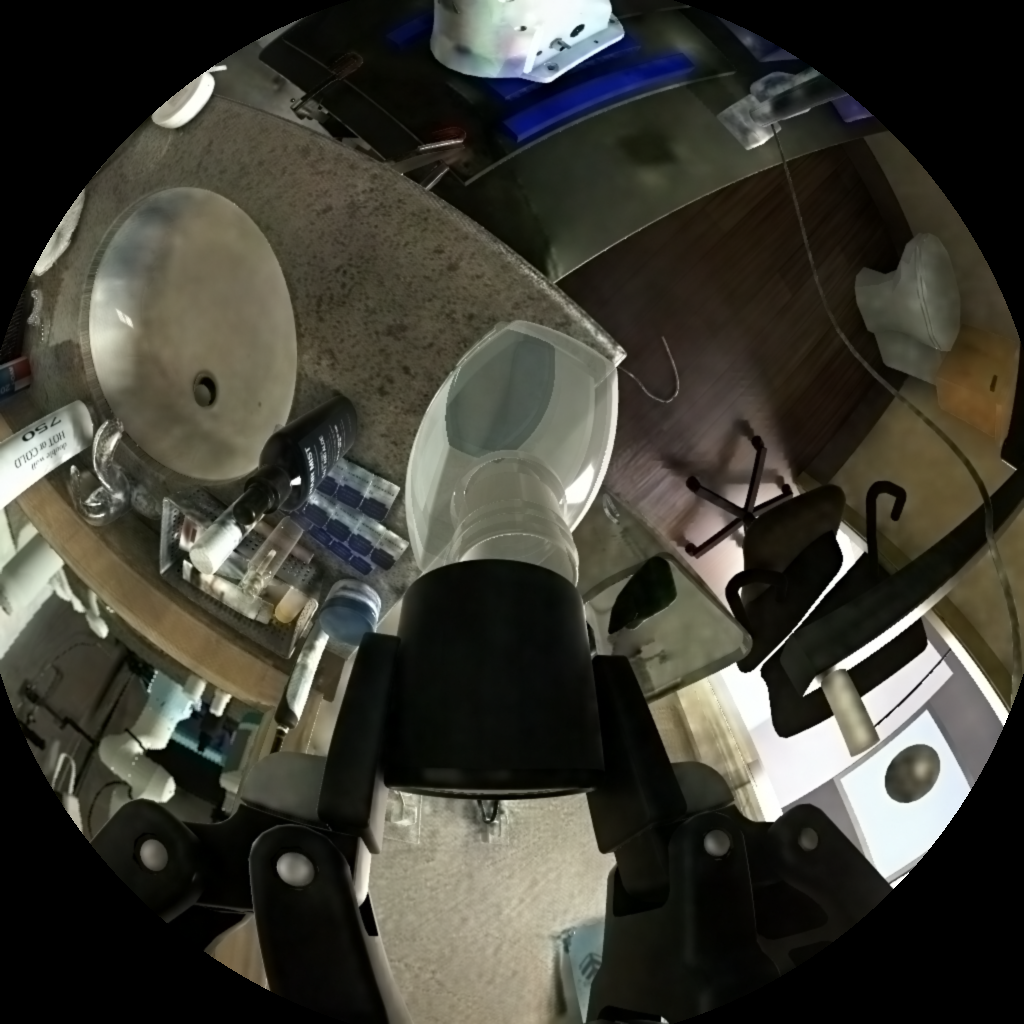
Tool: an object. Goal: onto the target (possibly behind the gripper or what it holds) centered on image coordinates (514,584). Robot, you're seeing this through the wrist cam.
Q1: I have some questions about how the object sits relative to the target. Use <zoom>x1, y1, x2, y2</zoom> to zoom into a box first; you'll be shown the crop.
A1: <zoom>310, 450, 710, 850</zoom>
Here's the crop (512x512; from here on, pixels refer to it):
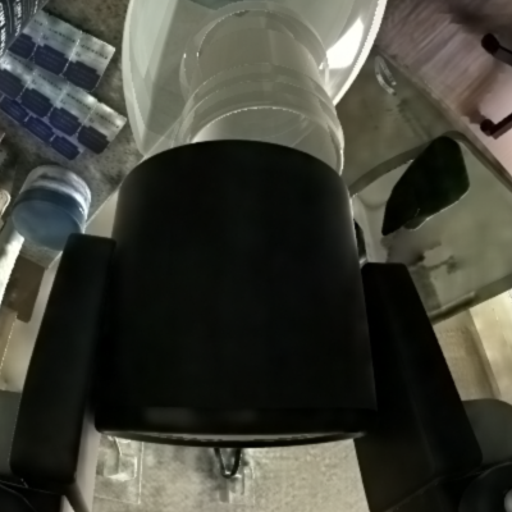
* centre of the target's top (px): (261, 171)
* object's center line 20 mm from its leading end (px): (233, 315)
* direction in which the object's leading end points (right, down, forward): [-0.02, -0.68, 0.73]
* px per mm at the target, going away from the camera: 3.6
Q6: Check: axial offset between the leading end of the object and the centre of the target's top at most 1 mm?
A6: no
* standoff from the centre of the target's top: 13.5 mm
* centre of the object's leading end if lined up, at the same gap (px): (266, 219)
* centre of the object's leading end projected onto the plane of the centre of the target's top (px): (232, 161)
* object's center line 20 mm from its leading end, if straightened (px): (236, 303)
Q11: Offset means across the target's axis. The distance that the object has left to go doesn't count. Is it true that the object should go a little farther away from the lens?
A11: Yes
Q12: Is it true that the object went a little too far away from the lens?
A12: No
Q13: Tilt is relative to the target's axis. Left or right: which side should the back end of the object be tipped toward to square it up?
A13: Right
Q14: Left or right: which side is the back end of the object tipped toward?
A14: Left
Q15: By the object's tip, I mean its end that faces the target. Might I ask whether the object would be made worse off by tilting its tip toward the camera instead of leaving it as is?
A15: Yes
